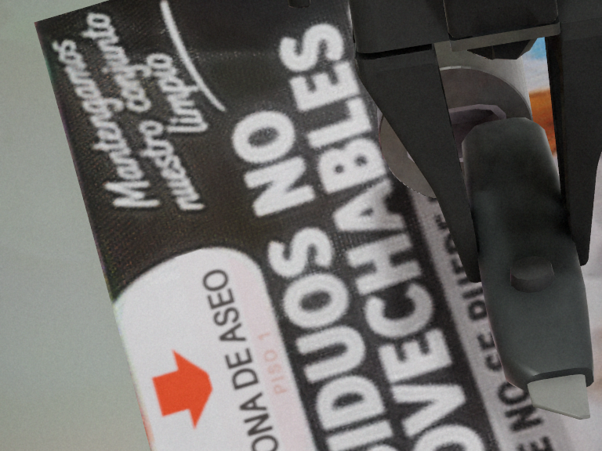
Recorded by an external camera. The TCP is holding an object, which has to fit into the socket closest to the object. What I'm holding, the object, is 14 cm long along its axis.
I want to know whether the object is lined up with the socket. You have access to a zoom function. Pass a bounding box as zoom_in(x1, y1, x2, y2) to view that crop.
zoom_in(292, 40, 602, 350)
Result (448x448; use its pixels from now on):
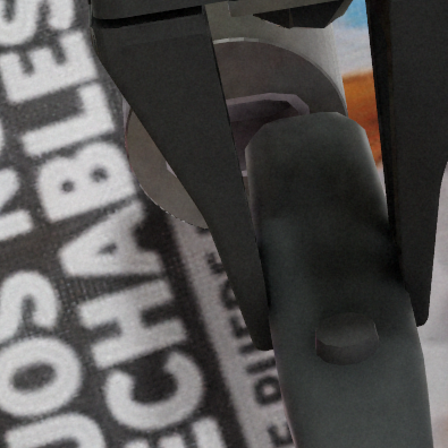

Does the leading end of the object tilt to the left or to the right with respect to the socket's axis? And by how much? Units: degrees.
1.3 degrees left

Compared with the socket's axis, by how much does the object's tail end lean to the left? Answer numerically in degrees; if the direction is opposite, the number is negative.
-1.3

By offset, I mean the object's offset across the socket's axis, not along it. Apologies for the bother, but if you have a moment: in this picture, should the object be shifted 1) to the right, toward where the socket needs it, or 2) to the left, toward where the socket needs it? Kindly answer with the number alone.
2

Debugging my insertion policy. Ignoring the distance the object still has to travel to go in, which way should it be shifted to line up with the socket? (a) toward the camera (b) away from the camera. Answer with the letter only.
b

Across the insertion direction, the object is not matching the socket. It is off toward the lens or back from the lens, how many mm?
Toward the lens, 3.6 mm.

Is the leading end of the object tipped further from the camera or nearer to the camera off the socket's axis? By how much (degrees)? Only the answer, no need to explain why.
0.5 degrees nearer

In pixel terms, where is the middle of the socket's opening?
(237, 137)

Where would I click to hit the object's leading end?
(303, 135)

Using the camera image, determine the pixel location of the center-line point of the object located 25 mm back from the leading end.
(315, 199)

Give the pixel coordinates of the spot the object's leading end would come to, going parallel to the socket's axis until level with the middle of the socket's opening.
(300, 114)

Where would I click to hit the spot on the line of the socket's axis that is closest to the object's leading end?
(240, 159)
